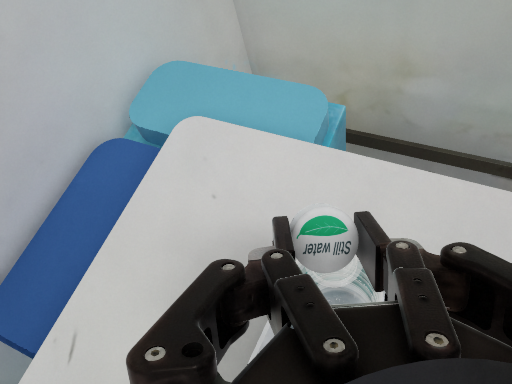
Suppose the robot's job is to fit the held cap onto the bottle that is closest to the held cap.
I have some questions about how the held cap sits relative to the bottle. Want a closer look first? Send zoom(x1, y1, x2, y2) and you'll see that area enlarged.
zoom(280, 180, 400, 300)
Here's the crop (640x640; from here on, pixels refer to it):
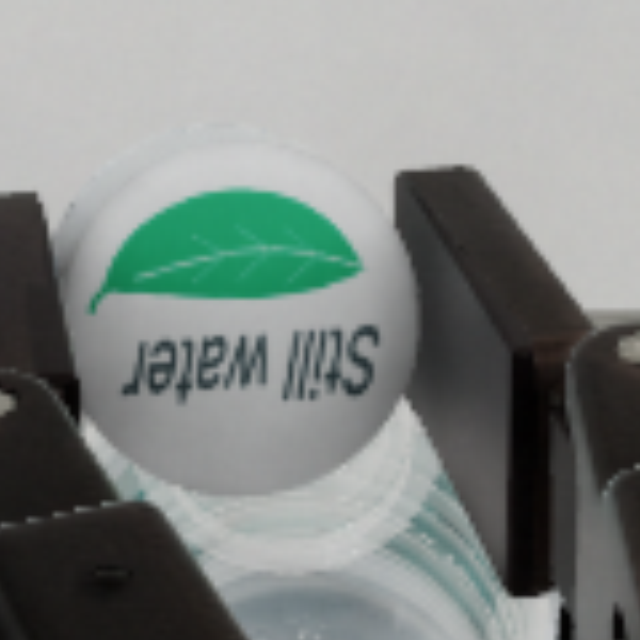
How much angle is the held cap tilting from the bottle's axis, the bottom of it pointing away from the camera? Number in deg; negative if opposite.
30.9
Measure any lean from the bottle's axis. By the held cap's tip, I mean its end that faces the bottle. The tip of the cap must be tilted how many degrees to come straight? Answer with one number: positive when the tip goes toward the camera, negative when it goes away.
+30.9°
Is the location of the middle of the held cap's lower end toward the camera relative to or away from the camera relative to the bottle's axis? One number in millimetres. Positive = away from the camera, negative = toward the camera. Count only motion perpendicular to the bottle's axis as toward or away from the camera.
2.2
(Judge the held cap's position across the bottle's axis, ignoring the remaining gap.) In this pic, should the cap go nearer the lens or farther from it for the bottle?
Nearer
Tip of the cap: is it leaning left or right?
Left.
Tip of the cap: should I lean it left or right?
Right.
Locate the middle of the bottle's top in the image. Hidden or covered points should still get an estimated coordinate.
(278, 356)
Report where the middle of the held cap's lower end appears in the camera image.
(215, 298)
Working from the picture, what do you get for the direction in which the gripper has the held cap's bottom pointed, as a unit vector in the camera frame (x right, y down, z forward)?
[0.01, -0.02, 1.00]
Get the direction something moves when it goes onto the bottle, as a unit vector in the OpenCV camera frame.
[0.18, 0.48, 0.86]
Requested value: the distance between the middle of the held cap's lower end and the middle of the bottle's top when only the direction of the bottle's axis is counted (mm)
10.0 mm
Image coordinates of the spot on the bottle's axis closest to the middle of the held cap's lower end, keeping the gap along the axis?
(275, 315)
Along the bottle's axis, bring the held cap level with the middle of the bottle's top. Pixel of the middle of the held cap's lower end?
(220, 338)
